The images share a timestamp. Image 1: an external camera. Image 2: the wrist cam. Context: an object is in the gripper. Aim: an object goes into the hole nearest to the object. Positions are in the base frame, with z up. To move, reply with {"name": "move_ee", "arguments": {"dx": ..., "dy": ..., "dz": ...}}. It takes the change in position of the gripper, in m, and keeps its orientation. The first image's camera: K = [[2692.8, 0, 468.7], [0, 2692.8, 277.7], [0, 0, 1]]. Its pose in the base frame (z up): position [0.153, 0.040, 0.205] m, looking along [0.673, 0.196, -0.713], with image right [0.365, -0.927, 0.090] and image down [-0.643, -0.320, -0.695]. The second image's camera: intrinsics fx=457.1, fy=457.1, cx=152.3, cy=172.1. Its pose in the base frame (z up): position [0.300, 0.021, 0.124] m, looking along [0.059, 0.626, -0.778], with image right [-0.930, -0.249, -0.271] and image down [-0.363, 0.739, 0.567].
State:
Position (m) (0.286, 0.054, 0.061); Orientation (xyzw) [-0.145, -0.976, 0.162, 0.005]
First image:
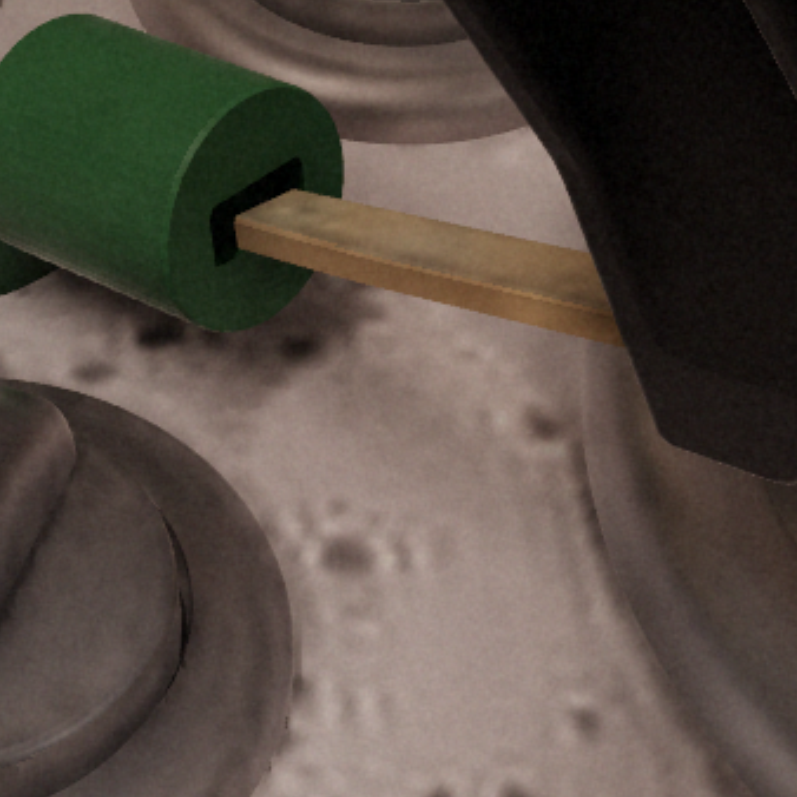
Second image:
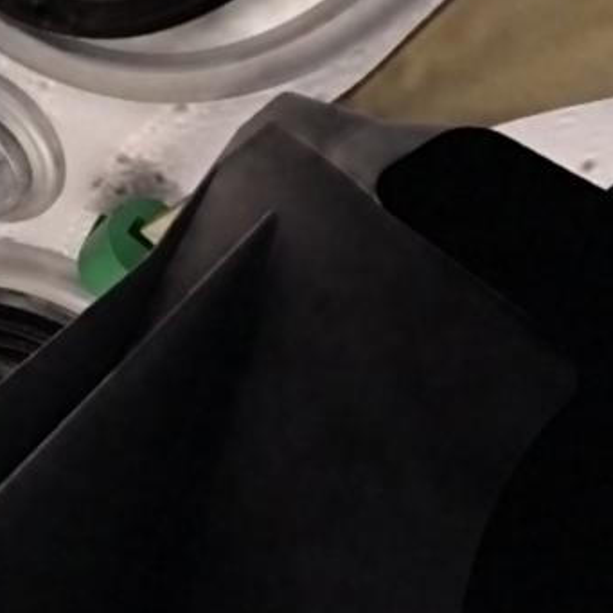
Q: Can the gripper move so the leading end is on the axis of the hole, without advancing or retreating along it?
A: {"name": "move_ee", "arguments": {"dx": 0.000, "dy": 0.000, "dz": 0.000}}

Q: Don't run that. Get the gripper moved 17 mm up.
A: {"name": "move_ee", "arguments": {"dx": 0.000, "dy": 0.000, "dz": 0.017}}
